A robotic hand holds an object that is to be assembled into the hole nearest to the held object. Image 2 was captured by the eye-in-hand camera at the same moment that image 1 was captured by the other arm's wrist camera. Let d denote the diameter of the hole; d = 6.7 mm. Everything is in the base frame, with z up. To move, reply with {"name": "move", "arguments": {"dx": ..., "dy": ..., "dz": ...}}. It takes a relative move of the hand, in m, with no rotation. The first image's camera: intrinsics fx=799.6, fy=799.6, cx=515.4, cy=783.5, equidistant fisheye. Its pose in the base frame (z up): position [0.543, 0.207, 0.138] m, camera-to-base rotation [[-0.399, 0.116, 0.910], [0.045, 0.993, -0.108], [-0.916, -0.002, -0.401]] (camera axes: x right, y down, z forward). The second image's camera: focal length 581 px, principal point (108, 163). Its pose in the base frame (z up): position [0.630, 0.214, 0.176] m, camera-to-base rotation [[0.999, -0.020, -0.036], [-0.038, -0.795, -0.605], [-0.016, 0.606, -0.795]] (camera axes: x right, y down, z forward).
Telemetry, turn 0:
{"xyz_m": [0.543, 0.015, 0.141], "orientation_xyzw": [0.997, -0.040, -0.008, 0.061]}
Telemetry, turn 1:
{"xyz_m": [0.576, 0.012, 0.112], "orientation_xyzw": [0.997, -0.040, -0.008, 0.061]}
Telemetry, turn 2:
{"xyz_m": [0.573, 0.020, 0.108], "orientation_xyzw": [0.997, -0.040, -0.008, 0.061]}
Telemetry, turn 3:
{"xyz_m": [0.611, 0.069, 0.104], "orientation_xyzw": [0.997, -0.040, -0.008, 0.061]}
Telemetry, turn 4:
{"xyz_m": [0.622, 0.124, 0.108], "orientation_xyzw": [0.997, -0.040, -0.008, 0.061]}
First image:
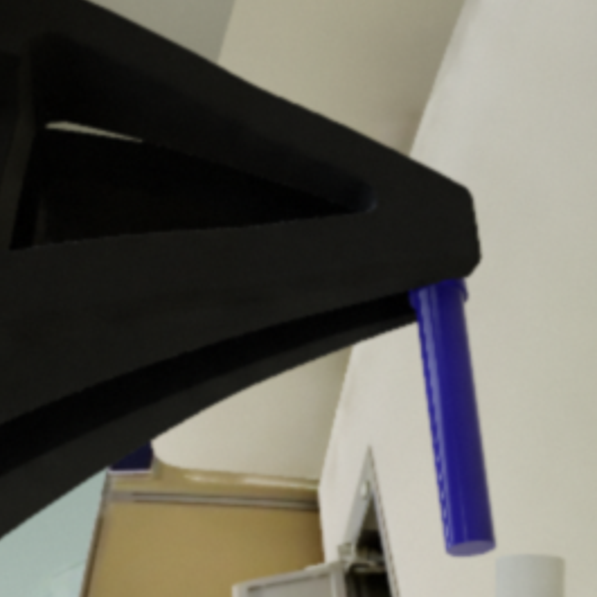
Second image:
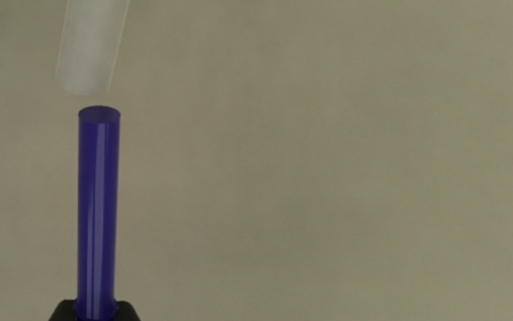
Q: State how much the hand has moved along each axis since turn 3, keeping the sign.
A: [0.011, 0.055, 0.004]

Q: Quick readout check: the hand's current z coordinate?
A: 0.108

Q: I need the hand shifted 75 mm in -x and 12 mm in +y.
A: {"name": "move", "arguments": {"dx": -0.075, "dy": 0.012, "dz": 0.000}}
